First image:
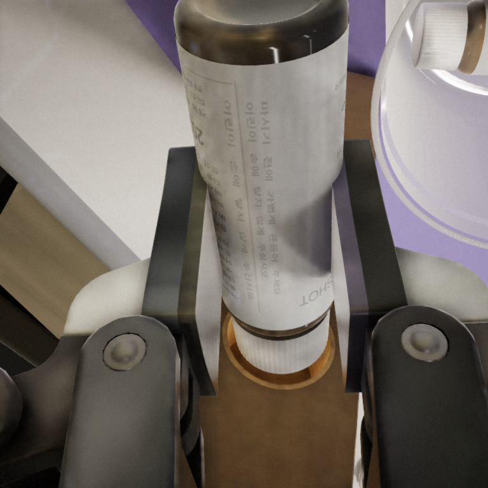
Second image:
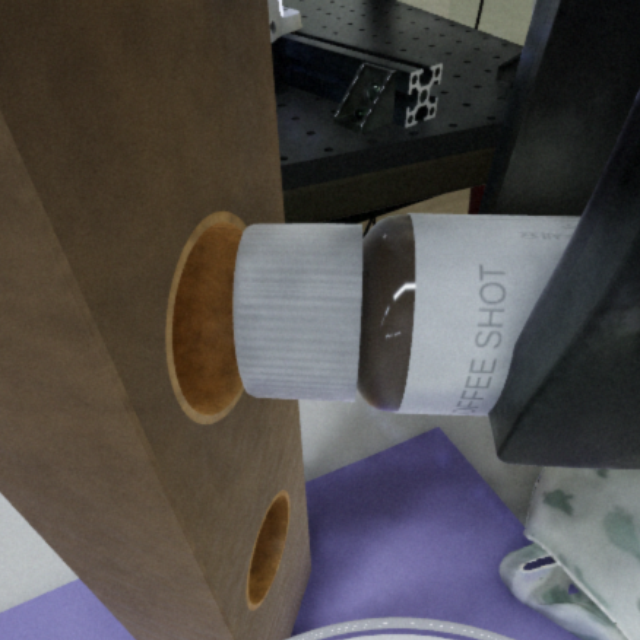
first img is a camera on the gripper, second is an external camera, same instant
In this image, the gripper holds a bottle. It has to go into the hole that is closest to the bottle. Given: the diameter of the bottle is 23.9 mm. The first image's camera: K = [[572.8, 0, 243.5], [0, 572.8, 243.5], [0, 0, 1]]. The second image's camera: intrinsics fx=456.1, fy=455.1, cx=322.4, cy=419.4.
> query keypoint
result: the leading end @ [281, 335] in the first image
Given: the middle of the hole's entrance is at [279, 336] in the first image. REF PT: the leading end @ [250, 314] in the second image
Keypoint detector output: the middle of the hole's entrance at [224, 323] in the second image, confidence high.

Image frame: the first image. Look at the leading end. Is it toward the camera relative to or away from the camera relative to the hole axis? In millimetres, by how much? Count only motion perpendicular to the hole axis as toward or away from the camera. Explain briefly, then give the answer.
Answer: The first image: leading end at [281, 335], hole at [279, 336]
The second image: leading end at [250, 314], hole at [224, 323]
Let g be the gap along the axis, d the offset away from the first image's camera, and s the offset to the right in the first image
s ≈ 0.5 mm
In the first image it looks 0.4 mm out along the axis: 0.55 g + 0.83 d = 0.4
In the second image it looks 3.0 mm out along the axis: 0.9 g + 0.21 d - 0.37 s = 3.0
Solving: g = 4.1 mm, d = -2.2 mm
=> 2.2 mm toward
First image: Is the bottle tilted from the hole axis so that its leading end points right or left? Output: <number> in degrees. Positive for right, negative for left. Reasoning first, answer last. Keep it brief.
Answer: Leading end at [281, 335]
50 mm back along its center line: [270, 161]
If it were straight, that would be at [339, 175]
The difference has a component of 70.3 px left
At about 6.04 px/mm, that's 70.3 / 6.04 = 11.6 mm
Its rear end leans asin(11.6 / 50) = 13° that way, so its leading end points right
=> 13
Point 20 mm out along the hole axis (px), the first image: [296, 286]
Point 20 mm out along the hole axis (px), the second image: [373, 347]
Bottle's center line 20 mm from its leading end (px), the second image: [409, 318]
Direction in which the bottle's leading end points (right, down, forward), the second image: [-1.00, -0.03, 0.03]
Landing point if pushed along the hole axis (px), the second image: [220, 309]
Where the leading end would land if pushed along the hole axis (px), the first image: [278, 344]
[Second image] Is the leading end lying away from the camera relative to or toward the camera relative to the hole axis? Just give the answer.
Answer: Toward
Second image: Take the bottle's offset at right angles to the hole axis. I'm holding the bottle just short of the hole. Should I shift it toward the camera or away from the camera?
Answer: I should shift it away from the camera.
